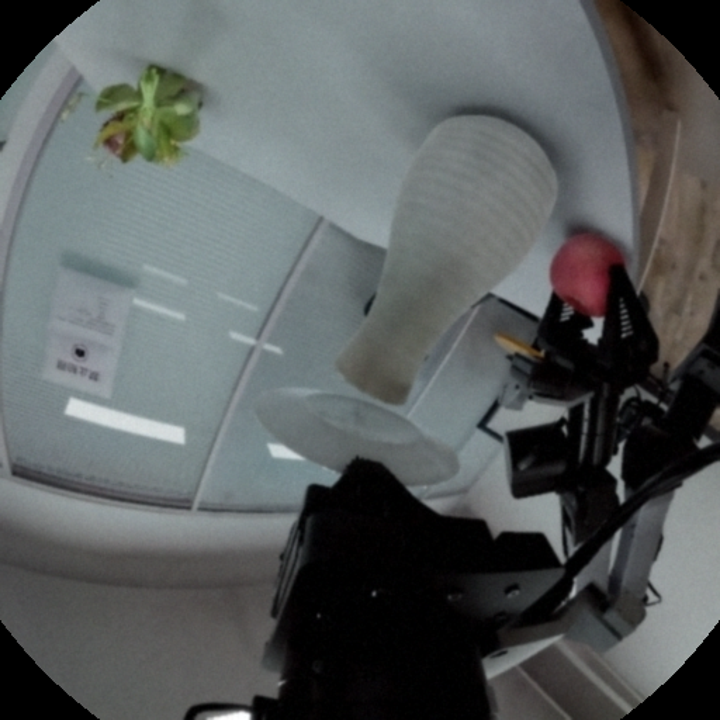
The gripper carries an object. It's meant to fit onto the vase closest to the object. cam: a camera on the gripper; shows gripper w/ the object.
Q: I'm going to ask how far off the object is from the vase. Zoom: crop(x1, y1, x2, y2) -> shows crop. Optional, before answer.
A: crop(260, 330, 440, 510)
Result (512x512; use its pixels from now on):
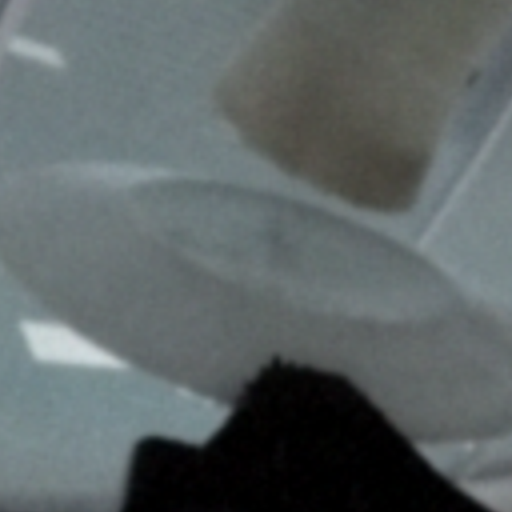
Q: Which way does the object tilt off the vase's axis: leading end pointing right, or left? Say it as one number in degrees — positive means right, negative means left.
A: -13
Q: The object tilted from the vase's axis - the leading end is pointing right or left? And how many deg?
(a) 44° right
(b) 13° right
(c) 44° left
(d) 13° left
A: d
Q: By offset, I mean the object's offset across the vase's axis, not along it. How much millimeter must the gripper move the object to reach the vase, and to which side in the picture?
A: 9.0 mm to the left
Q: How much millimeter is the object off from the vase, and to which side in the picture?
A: 9.0 mm to the right
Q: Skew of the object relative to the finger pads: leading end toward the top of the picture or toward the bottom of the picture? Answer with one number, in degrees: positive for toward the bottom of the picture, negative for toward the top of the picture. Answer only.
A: -79
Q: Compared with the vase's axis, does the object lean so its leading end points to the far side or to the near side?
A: Far side
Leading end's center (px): (294, 241)
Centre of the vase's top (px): (311, 145)
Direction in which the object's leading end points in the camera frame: [0.30, -0.95, -0.11]
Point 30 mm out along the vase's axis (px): (253, 241)
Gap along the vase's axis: 24.6 mm
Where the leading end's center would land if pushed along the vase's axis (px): (343, 163)
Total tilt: 14°
